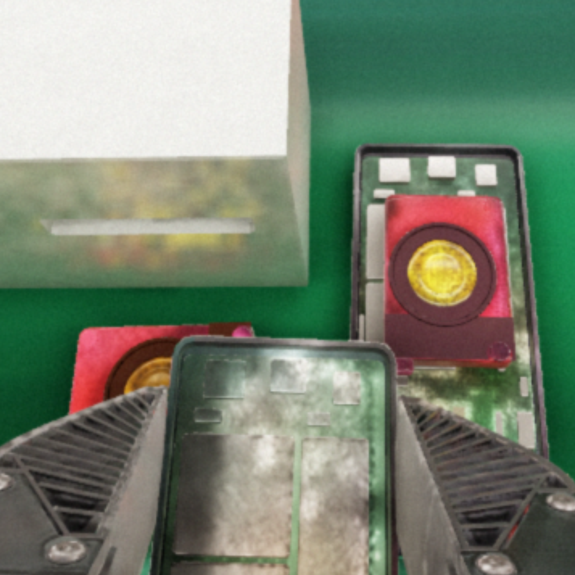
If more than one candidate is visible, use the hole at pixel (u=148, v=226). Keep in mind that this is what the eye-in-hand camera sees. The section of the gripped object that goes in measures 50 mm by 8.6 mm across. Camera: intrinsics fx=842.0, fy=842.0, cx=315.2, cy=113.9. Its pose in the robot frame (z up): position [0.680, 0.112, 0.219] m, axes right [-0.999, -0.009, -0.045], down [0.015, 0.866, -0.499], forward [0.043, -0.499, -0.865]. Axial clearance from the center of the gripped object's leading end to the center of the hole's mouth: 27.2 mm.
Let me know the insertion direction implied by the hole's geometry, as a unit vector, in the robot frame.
[0.00, -1.00, 0.00]
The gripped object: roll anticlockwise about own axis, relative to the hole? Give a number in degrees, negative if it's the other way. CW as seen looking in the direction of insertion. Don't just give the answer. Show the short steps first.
Across its leading end, its midline runs from (181, 337) to (388, 345)
Matched to the hole, that would run from (183, 340) to (389, 342)
So it's rolled about 6° clockwise
So: -6
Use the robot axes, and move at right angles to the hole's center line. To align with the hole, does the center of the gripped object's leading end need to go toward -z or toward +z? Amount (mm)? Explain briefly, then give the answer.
Move to the right ≈ -33.7 mm, along [-0.99, 0.00, -0.17]
Move away from the viewer ≈ 2.7 mm, along [0.17, 0.00, -0.99]
z: -33.7 × -0.17 + 2.7 × -0.99 = 3.1 mm
So: +z, 3.1 mm
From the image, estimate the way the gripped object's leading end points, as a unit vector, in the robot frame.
[-0.02, -1.00, 0.06]
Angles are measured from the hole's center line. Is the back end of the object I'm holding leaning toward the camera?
No.
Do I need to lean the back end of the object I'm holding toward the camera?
Yes.
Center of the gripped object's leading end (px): (285, 341)
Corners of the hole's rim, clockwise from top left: (37, 219), (252, 217), (256, 232), (51, 234)
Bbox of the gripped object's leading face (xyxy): [181, 334, 388, 348]
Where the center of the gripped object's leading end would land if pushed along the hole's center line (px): (288, 229)
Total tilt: 3°
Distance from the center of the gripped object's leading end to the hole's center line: 33.8 mm
